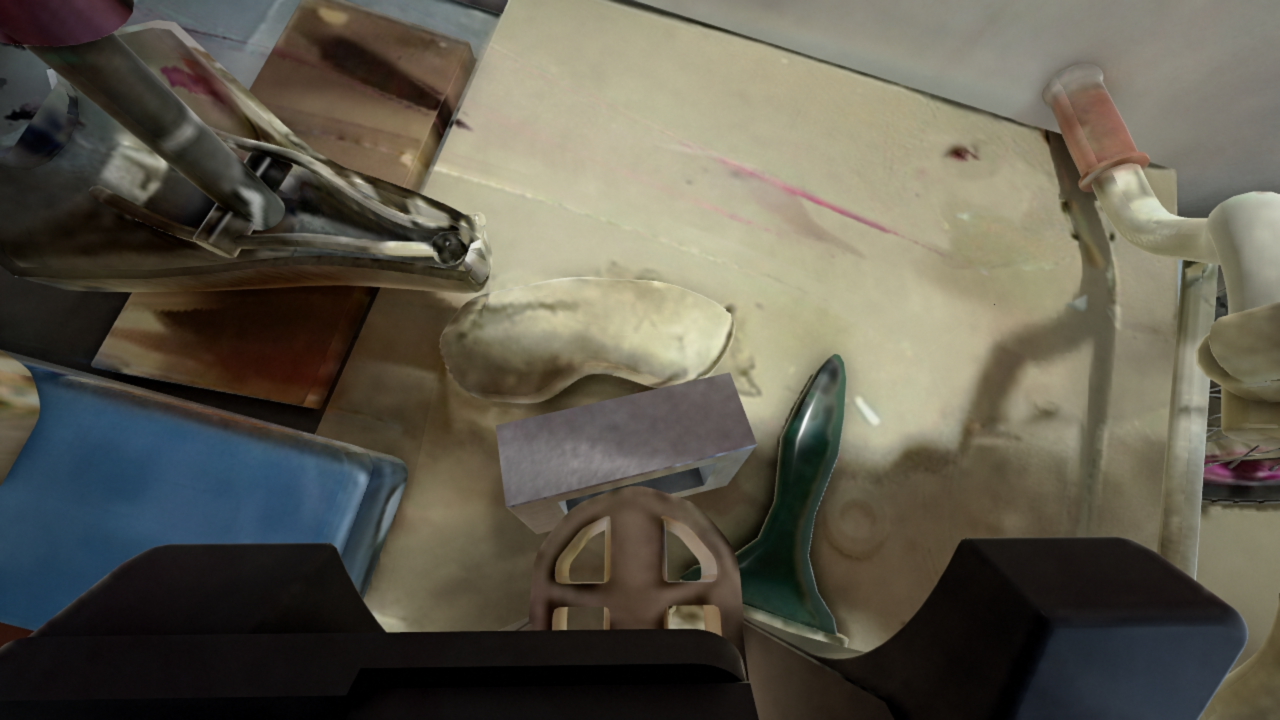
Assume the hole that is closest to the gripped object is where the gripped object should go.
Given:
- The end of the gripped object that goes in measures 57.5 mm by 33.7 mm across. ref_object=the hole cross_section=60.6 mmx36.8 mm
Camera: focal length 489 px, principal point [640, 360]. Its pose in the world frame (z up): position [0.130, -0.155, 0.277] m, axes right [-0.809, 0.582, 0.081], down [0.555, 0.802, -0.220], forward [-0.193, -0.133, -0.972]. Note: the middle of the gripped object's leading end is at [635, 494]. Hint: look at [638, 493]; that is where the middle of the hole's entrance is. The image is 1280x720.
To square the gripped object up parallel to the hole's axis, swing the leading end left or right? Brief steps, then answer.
Leading end at [635, 494]
30 mm back along its center line: [635, 595]
If it were straight, that would be at [659, 592]
The difference has a component of 23.6 px left
At about 3.3 px/mm, that's 23.6 / 3.3 = 7.2 mm
Its rear end leans asin(7.2 / 30) = 14° that way, so its leading end points right
Final answer: left
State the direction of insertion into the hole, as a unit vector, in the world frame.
[-0.36, -0.89, -0.26]
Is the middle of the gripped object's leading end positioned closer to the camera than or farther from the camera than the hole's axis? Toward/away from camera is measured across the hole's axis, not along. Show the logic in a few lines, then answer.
Leading end at [635, 494], hole at [638, 493]
Gap along the axis ≈ 7.5 mm
Pushed straight in, it lands at [629, 472]
Its miss has a component of 21.5 px closer to the camera
Scale that way ≈ 0.62 px/mm
Offset = 21.5 / 0.62 = 34.7 mm
Final answer: closer
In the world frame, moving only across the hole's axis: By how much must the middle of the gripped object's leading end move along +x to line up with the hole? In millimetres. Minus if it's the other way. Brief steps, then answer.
Move right ≈ 1.4 mm, along [-0.93, 0.36, 0.06]
Move farther from the camera ≈ 34.6 mm, along [0.04, 0.27, -0.96]
x: 1.4 × -0.93 + 34.6 × 0.04 = 0.1 mm
Final answer: 0.1
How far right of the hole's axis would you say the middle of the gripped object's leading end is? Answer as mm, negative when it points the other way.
-1.4
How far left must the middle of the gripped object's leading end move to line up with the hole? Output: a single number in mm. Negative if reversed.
-1.4
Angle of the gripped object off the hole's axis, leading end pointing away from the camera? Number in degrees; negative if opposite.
-3
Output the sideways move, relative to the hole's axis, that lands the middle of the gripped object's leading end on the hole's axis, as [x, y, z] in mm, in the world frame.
[0.1, 9.8, -33.3]
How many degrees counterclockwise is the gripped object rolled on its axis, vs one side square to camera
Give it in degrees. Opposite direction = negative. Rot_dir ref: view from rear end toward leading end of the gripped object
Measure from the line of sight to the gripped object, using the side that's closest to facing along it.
0
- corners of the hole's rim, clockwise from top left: [557, 502], [717, 462], [704, 485], [569, 520]
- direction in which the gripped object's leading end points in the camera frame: [-0.01, -0.91, 0.41]
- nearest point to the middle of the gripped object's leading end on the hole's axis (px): [643, 511]
